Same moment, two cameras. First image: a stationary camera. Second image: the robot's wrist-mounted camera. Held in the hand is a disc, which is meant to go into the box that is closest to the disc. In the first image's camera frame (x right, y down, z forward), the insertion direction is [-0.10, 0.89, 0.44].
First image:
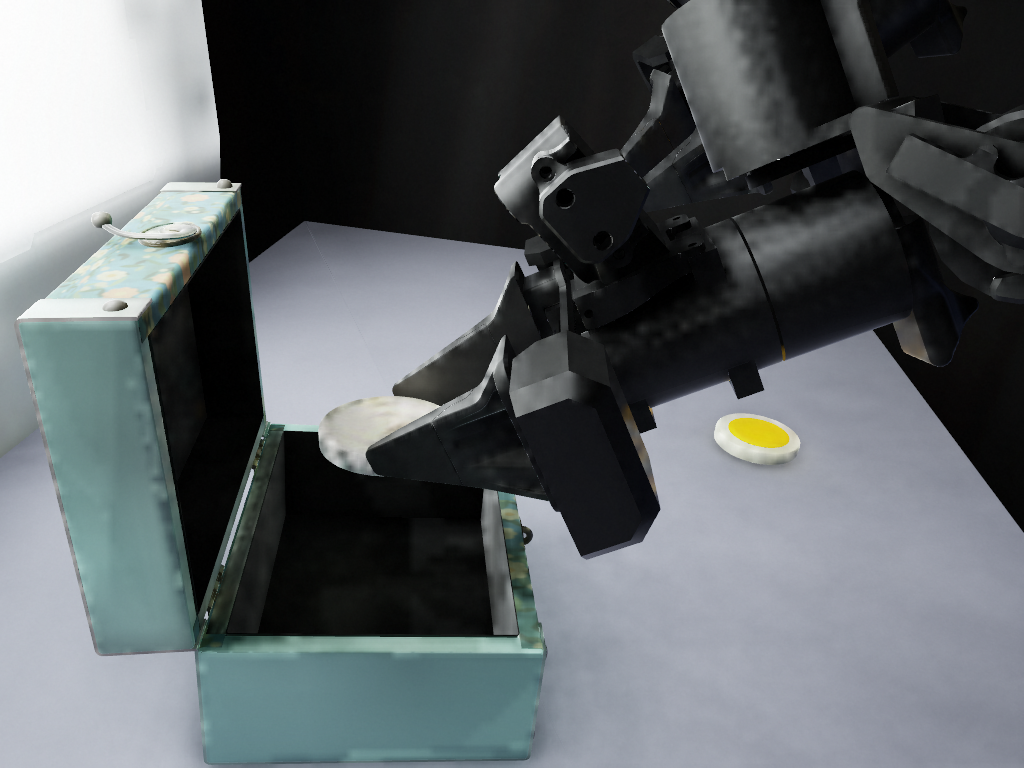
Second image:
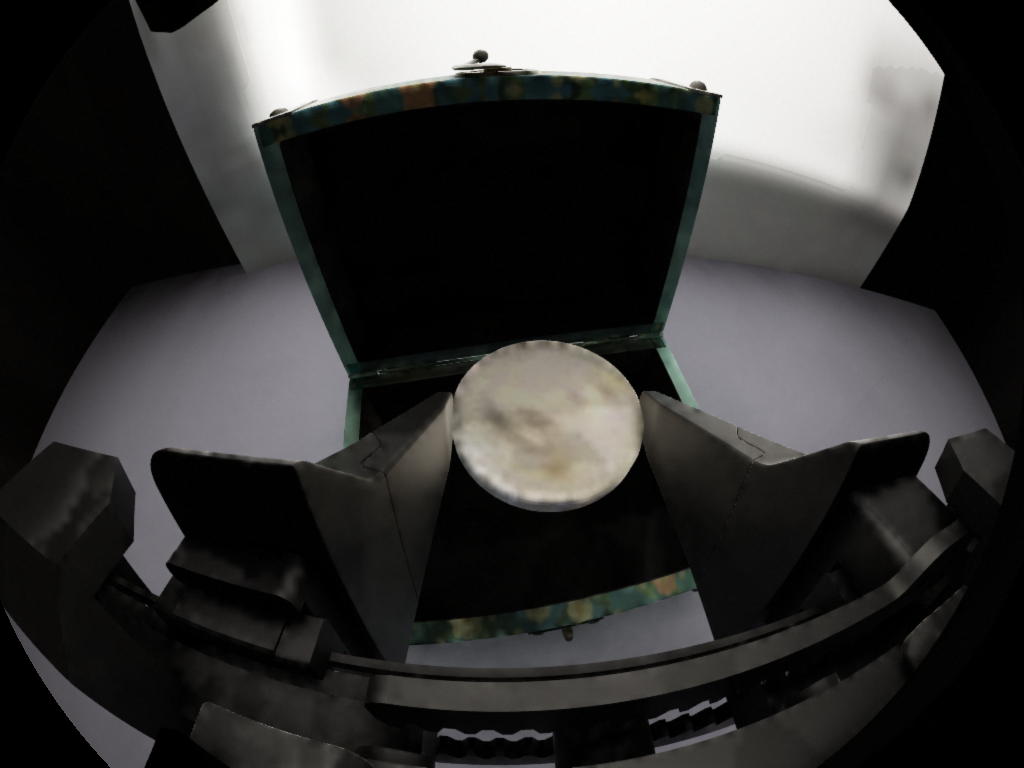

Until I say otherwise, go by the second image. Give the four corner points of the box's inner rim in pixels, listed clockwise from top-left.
[363, 388], [655, 348], [739, 549], [361, 623]

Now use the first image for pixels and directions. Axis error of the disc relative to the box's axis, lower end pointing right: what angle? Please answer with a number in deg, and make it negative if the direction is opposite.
+2

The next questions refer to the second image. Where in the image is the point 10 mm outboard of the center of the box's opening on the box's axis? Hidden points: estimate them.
[537, 459]

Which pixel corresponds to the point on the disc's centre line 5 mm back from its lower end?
[548, 416]

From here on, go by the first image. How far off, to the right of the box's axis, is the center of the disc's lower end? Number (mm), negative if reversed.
+1

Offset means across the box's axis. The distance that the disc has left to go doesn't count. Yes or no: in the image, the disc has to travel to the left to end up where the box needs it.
Yes

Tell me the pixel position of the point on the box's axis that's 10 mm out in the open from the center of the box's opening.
[383, 497]

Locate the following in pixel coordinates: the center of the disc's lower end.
[389, 443]

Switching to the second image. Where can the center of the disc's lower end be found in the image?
[546, 425]

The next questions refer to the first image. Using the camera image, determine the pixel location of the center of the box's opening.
[383, 517]

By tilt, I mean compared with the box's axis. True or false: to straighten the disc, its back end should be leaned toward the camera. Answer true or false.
true

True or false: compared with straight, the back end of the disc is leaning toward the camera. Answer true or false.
false

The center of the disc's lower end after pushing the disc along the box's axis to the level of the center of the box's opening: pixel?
[386, 515]

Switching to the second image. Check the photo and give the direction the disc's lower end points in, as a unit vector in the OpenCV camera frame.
[-0.02, 0.63, 0.78]

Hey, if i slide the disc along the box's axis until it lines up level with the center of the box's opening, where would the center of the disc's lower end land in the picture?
[540, 472]

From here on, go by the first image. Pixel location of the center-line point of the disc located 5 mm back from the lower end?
[389, 432]

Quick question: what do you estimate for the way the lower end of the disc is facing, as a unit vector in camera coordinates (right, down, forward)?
[-0.06, 0.91, 0.40]

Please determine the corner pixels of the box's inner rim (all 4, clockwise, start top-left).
[283, 430], [489, 438], [519, 635], [225, 634]

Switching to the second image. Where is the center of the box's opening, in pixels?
[536, 469]

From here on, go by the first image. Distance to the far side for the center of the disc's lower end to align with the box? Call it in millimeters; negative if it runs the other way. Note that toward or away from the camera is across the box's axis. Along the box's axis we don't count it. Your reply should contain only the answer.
-1

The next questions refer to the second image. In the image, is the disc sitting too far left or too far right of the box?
Right

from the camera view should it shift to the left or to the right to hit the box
to the left
